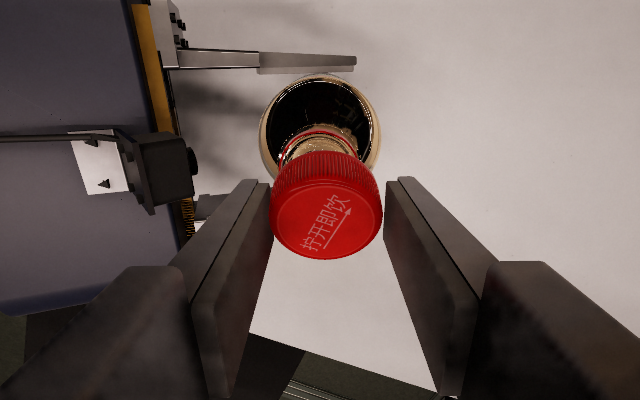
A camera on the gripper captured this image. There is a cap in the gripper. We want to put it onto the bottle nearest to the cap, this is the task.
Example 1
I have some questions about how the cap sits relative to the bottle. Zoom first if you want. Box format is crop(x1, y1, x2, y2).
crop(250, 60, 420, 230)
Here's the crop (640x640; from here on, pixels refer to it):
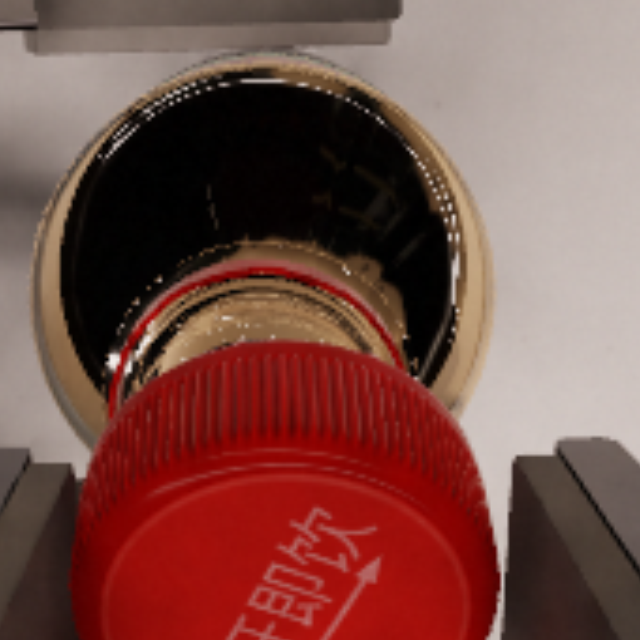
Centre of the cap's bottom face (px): [282, 508]
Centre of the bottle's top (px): [259, 458]
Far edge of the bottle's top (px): [259, 585]
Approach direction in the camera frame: [0.00, -0.39, 0.92]

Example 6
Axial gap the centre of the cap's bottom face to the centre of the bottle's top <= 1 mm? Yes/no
No
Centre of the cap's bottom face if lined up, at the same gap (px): [257, 539]
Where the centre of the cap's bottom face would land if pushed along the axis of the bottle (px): [280, 431]

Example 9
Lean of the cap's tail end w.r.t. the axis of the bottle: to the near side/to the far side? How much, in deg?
Far side, 16°

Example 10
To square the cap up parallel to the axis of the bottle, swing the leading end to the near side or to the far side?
Far side

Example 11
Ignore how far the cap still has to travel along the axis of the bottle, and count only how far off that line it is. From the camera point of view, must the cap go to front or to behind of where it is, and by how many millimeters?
To behind, 2.6 mm

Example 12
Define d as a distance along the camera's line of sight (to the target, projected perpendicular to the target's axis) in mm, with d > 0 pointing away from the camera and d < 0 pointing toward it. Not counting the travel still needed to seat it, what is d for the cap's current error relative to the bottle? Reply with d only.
-2.6
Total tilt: 16°
